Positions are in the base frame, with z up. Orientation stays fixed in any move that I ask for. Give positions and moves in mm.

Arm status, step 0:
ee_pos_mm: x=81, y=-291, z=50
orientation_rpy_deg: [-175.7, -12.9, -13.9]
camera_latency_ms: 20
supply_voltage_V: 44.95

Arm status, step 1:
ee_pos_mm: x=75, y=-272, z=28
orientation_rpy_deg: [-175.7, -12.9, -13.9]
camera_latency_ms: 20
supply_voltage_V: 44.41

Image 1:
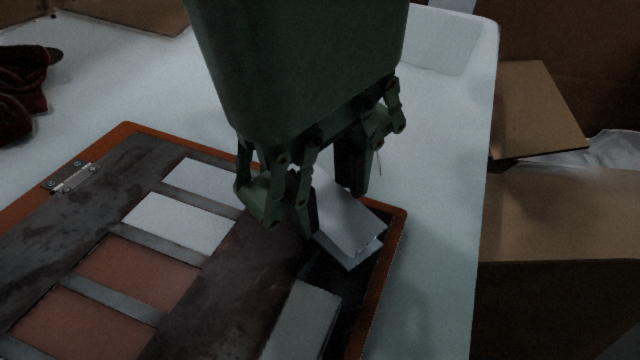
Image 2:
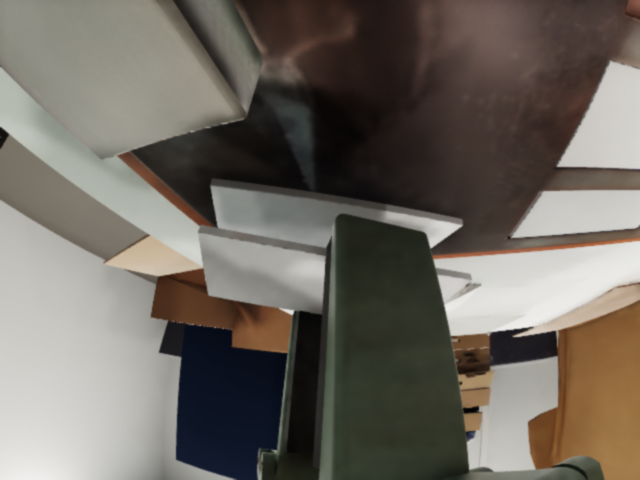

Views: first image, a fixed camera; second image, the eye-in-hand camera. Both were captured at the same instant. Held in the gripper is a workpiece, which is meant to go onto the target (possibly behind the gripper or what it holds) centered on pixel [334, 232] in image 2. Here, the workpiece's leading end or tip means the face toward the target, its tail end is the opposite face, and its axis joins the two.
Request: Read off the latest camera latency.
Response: 20 ms
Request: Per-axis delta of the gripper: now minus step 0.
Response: x=-6, y=19, z=-22
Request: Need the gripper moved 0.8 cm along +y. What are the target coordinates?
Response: x=75, y=-264, z=28
